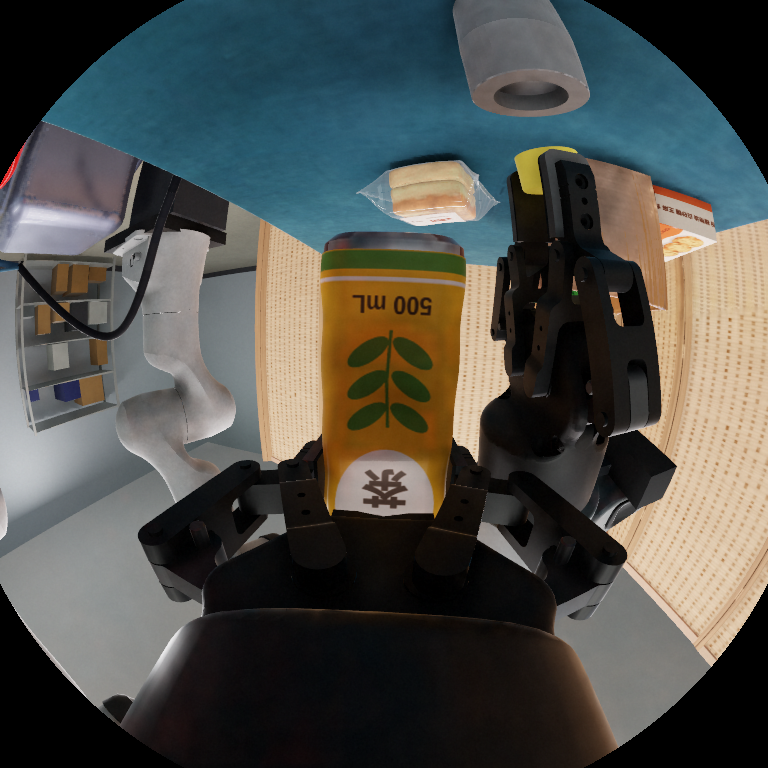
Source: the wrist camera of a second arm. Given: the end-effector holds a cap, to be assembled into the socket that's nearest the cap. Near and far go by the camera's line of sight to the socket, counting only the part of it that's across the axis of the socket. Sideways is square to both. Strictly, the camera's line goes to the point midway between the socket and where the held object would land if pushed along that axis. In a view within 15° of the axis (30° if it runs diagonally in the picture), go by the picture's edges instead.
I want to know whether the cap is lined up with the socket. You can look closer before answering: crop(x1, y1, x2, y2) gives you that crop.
crop(440, 20, 600, 180)
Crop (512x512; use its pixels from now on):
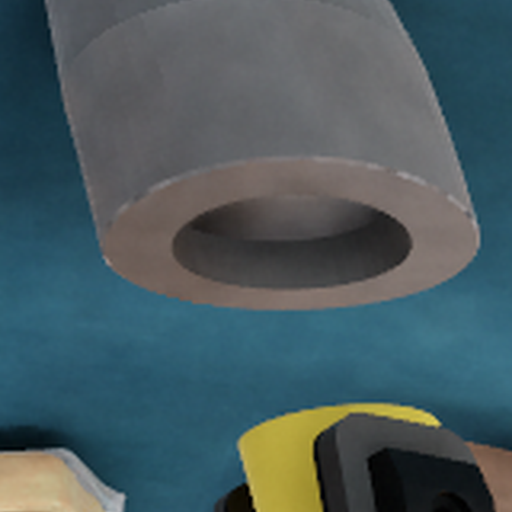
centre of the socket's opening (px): [292, 246]
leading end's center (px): [338, 433]
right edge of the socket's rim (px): [412, 244]
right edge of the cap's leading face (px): [438, 425]
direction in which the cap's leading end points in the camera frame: [-0.22, -0.90, -0.39]
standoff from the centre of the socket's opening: 0.032 m
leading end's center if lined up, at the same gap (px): [330, 432]
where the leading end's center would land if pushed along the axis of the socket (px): [300, 248]
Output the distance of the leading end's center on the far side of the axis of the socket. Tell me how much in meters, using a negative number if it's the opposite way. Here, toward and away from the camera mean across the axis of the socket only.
0.001
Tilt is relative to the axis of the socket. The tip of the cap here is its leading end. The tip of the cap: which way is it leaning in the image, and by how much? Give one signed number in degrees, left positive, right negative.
6°
